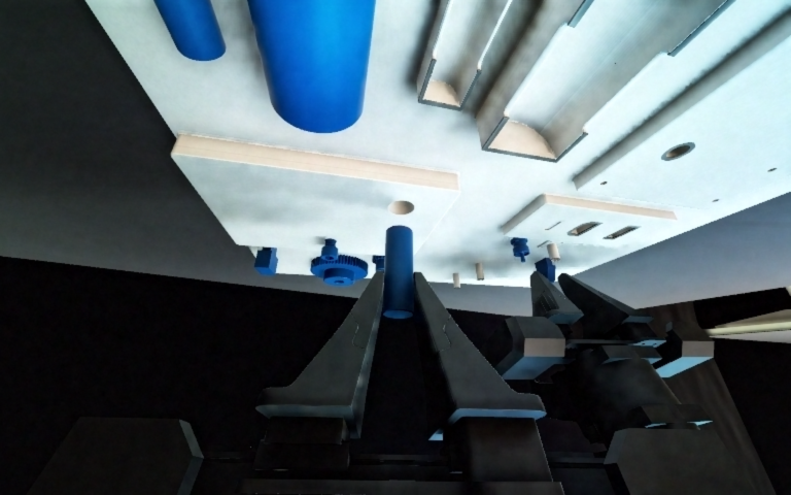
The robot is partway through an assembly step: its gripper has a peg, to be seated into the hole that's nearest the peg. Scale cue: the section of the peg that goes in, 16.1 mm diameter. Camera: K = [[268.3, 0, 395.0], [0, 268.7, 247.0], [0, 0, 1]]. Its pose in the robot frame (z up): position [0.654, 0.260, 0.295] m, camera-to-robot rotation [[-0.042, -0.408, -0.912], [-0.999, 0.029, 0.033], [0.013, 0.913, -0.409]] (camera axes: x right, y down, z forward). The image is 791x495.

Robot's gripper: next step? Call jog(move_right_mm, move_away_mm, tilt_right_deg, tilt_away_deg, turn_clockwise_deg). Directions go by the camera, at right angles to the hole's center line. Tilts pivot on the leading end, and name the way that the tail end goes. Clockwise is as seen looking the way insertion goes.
jog(1.5, 4.5, 2, 5, 0)

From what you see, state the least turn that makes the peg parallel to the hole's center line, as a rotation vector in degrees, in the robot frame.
[2, -5, 0]

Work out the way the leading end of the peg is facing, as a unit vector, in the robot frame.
[-0.09, -0.03, -1.00]

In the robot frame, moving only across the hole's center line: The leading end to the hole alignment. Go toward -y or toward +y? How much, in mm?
-y, 1.4 mm
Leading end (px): (399, 232)
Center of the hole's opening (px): (401, 208)
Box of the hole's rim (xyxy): [388, 200, 414, 215]
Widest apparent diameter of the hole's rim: 26 px
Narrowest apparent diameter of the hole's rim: 14 px
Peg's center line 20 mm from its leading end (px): (398, 262)
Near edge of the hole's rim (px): (401, 200)
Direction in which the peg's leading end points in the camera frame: [0.02, -0.87, 0.49]
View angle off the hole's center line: 58°
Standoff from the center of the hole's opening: 19.5 mm
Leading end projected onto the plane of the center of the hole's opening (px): (398, 204)
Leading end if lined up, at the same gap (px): (401, 235)
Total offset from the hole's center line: 4.7 mm
